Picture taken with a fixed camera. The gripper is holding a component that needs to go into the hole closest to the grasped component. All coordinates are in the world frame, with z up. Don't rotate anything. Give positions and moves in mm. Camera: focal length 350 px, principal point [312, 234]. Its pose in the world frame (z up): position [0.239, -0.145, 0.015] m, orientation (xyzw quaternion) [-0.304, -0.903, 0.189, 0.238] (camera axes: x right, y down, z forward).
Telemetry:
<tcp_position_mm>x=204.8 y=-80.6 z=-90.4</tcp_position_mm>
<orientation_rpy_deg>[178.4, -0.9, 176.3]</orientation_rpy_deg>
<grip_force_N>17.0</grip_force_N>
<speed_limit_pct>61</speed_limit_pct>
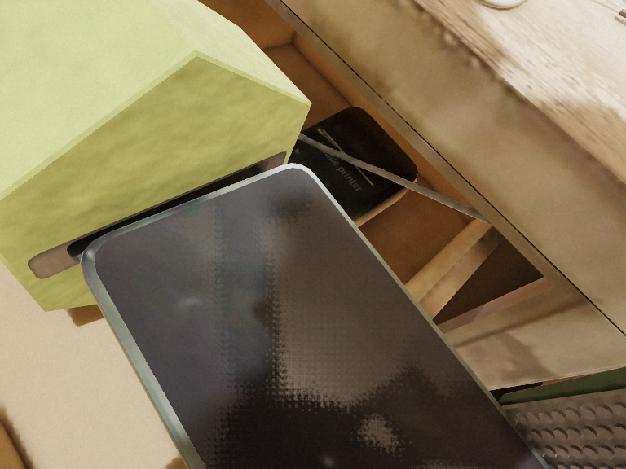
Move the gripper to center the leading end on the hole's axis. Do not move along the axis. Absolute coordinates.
x=203.7 y=-80.6 z=-110.2
